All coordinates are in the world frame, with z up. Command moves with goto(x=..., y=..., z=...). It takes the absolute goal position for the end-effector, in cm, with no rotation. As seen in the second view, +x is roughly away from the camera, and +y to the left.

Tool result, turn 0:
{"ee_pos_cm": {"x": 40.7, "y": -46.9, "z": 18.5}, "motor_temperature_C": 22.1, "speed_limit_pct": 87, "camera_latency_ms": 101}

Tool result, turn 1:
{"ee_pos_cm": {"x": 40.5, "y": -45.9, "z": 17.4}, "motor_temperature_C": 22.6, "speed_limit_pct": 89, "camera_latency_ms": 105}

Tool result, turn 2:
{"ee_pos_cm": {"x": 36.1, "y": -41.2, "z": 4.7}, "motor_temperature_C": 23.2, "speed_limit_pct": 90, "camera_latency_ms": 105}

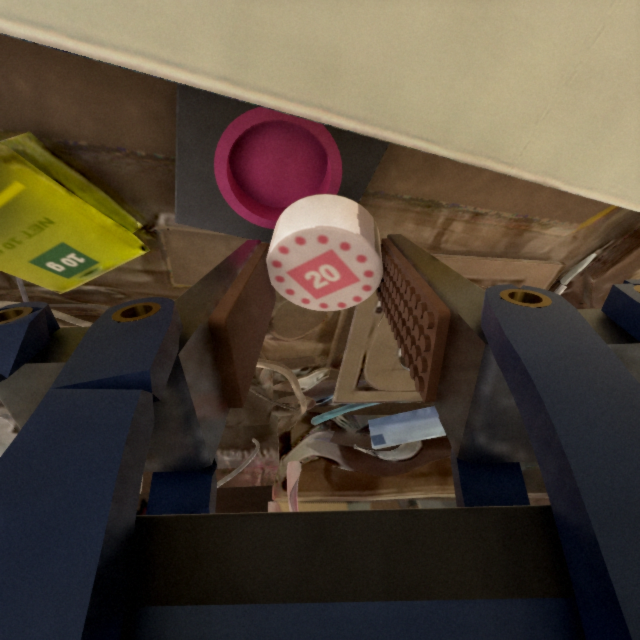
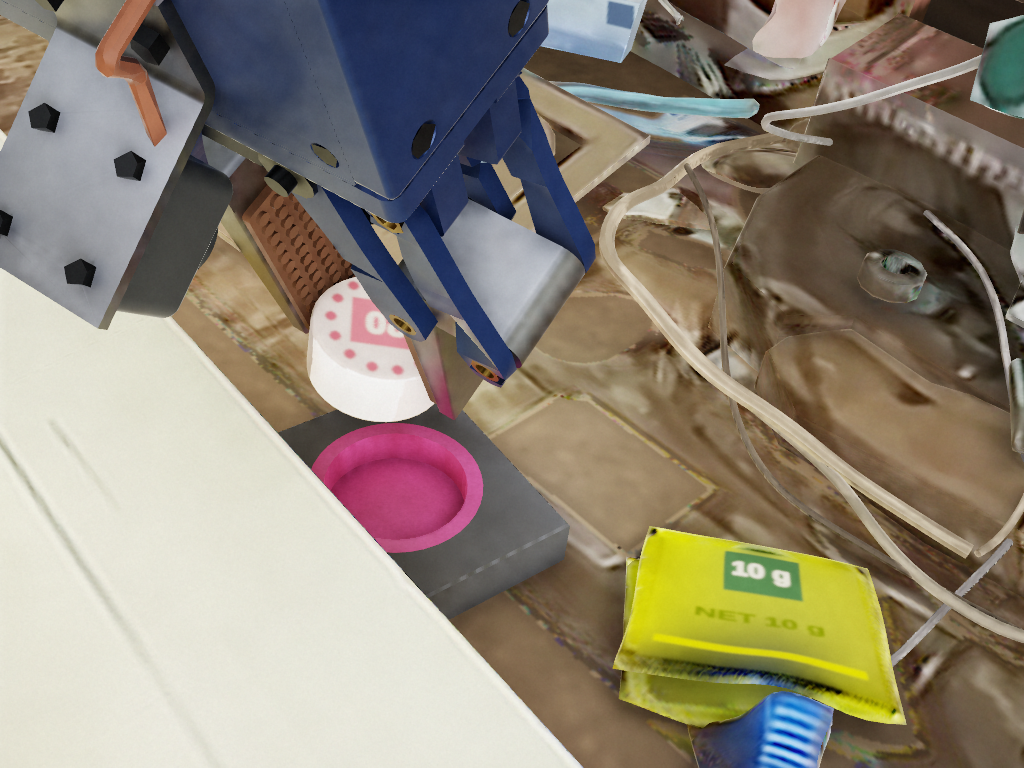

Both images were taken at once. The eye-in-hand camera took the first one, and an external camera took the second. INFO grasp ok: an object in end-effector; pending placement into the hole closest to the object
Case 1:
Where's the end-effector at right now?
{"x": 36.1, "y": -41.2, "z": 4.7}

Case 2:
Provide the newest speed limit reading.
90%

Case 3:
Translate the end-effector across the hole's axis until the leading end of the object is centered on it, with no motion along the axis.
goto(x=34.6, y=-41.8, z=4.7)

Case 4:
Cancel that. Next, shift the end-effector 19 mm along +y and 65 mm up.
goto(x=36.1, y=-39.3, z=11.2)
